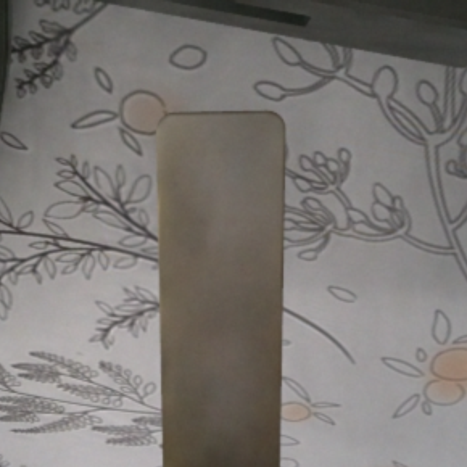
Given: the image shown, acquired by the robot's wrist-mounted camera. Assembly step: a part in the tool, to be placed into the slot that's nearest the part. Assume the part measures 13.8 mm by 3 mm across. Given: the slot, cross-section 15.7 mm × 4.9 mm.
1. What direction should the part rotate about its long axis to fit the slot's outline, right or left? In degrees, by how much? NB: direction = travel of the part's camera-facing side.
2° left
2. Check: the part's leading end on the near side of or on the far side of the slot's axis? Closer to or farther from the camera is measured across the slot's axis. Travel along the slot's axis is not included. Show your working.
Leading end at (220, 112), slot at (231, 7)
Gap along the axis ≈ 9.9 mm
Pushed straight in, it lands at (238, 15)
Its miss has a component of 6.0 px to the far side
Scale that way ≈ 2.27 px/mm
Offset = 6.0 / 2.27 = 2.6 mm
Answer: far side
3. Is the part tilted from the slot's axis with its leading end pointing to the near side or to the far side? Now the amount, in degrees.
0°
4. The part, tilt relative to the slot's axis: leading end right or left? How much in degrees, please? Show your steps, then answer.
Leading end at (220, 112)
30 mm back along its center line: (220, 380)
If it were straight, that would be at (169, 375)
The difference has a component of 50.7 px right
At about 8.62 px/mm, that's 50.7 / 8.62 = 5.9 mm
Its back end leans asin(5.9 / 30) = 11° that way, so its leading end points left
Answer: 11° left
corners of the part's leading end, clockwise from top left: (156, 112), (286, 109), (281, 112), (156, 114)
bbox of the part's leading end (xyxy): [156, 109, 286, 114]
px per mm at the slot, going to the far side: 2.4
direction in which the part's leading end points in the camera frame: [-0.02, -0.98, -0.20]
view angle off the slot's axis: 78°
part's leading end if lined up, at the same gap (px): (212, 108)
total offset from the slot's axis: 2.8 mm
